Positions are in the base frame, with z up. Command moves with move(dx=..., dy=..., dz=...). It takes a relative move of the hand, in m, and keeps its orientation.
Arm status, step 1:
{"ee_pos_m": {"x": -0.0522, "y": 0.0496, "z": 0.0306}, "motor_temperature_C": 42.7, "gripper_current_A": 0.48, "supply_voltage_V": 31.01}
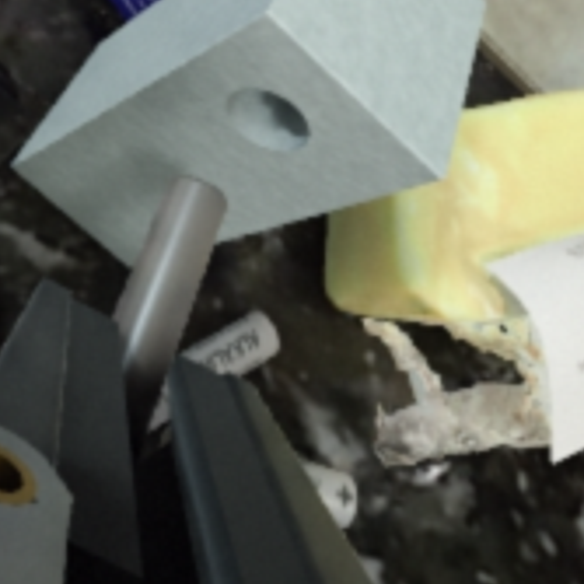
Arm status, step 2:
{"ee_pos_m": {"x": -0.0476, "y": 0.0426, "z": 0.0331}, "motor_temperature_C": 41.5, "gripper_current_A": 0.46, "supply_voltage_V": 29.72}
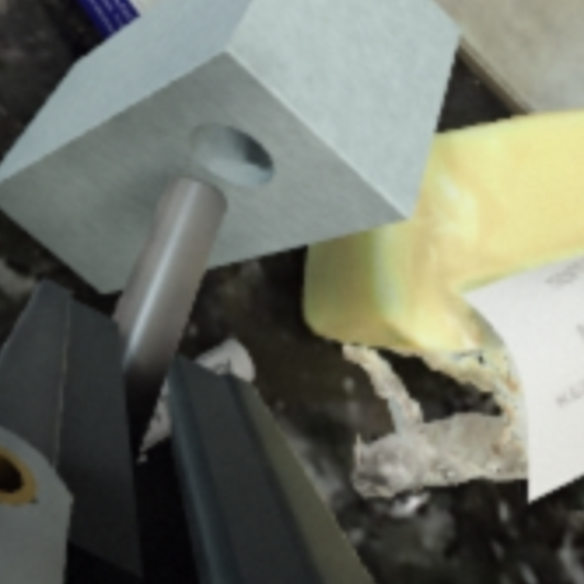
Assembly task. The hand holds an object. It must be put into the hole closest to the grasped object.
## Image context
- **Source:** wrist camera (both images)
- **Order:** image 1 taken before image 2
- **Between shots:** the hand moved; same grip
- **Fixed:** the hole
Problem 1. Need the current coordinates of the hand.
{"x": -0.0476, "y": 0.0426, "z": 0.0331}

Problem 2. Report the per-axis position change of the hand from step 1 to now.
{"x": 0.0046, "y": -0.0070, "z": 0.0025}
